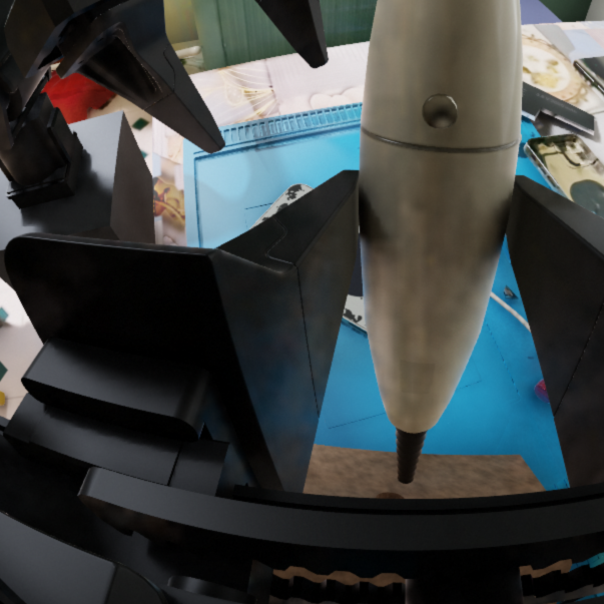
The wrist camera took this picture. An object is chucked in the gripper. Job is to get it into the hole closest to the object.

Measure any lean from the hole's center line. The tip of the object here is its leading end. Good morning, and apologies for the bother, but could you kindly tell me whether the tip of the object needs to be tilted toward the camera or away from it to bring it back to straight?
Toward
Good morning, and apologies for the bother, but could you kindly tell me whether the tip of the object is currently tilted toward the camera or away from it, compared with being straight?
Away
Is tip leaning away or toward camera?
away
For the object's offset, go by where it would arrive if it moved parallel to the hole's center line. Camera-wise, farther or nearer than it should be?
Farther
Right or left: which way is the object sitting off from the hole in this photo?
right
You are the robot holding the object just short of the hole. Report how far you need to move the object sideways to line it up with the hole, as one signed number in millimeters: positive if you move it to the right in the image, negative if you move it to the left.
-4.4 mm
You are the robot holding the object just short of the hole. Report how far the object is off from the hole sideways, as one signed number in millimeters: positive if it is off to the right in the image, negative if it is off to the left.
+4.4 mm
